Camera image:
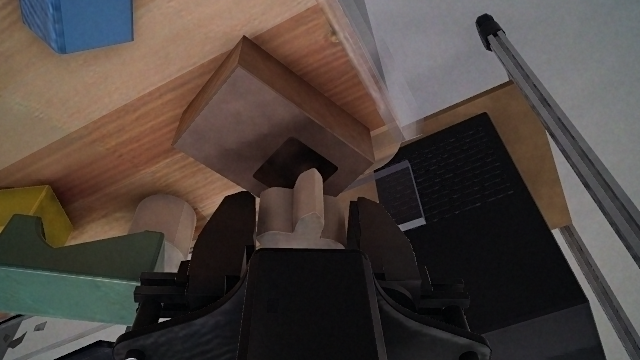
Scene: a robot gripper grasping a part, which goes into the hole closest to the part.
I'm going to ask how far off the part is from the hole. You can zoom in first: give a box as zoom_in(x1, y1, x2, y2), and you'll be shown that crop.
zoom_in(200, 70, 370, 240)
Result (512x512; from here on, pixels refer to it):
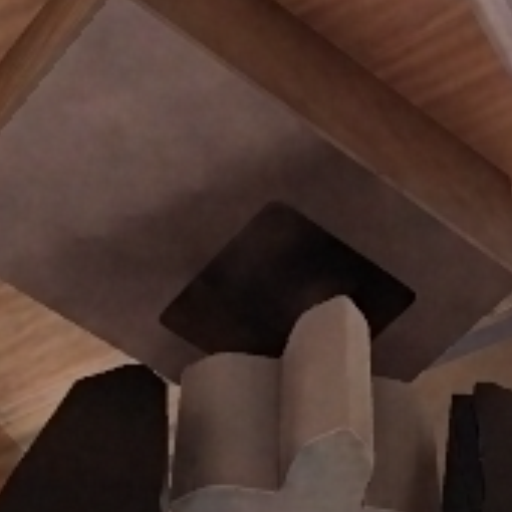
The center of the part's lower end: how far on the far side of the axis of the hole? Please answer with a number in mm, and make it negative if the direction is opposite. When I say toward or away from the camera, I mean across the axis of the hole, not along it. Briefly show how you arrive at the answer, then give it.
Leading end at [309, 392], hole at [286, 308]
Gap along the axis ≈ 10.6 mm
Pushed straight in, it lands at [309, 341]
Its miss has a component of 33.0 px to the far side
Scale that way ≈ 5.83 px/mm
Offset = 33.0 / 5.83 = 5.7 mm
=> +5.7
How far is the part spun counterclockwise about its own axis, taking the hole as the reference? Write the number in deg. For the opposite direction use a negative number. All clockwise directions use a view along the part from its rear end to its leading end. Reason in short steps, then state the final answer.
Across its leading end, its midline runs from [227, 429] to [393, 354]
Matched to the hole, that would run from [249, 446] to [372, 334]
So it's rolled about 20° clockwise
=> -20
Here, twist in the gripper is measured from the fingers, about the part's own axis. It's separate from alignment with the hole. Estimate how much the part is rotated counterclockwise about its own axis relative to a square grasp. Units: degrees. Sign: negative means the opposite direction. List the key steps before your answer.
Across its leading end, its midline runs from [227, 429] to [393, 354]
Square in the fingers, that would run from [212, 389] to [405, 395]
So it's rolled about 33° counterclockwise
=> +33
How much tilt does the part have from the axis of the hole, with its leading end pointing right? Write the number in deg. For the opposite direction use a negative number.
0
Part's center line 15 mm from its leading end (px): [308, 472]
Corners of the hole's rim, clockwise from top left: [274, 195], [421, 295], [297, 409], [153, 320]
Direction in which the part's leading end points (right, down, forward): [-0.02, -0.63, 0.78]
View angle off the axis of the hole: 38 deg
